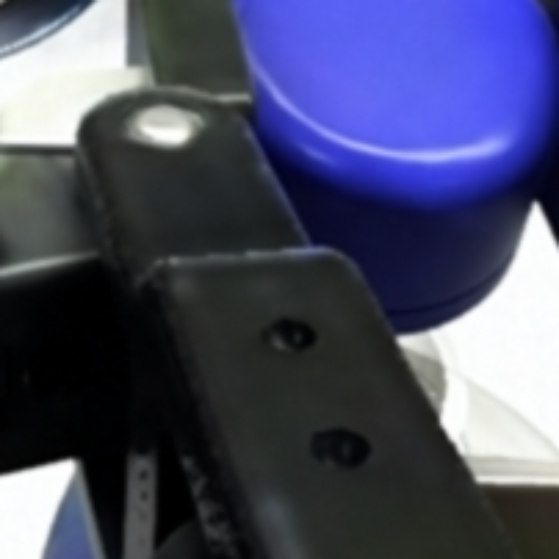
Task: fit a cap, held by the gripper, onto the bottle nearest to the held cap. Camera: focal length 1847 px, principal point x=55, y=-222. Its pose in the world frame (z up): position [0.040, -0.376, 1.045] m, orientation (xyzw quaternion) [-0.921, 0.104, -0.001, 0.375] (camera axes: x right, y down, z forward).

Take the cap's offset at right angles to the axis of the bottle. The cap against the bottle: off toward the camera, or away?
away
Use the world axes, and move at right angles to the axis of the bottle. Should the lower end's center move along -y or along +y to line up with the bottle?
-y
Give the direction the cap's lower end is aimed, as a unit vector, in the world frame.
[-0.11, -0.04, -0.99]
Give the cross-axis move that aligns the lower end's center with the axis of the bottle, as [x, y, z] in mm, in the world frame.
[-1.1, -2.5, 0.0]
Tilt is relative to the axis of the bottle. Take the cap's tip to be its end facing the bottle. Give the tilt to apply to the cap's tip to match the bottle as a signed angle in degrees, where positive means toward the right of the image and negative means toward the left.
+5.2°
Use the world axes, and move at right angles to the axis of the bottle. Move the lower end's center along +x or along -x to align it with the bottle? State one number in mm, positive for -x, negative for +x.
1.1
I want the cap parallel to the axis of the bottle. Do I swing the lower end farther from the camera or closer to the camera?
farther
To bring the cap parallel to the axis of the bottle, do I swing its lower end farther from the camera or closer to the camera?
farther
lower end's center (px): x=356, y=192
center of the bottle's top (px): x=340, y=379
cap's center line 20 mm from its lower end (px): x=389, y=53
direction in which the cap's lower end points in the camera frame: [-0.03, 0.73, 0.68]
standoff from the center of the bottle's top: 31.7 mm
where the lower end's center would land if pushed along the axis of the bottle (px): x=343, y=354
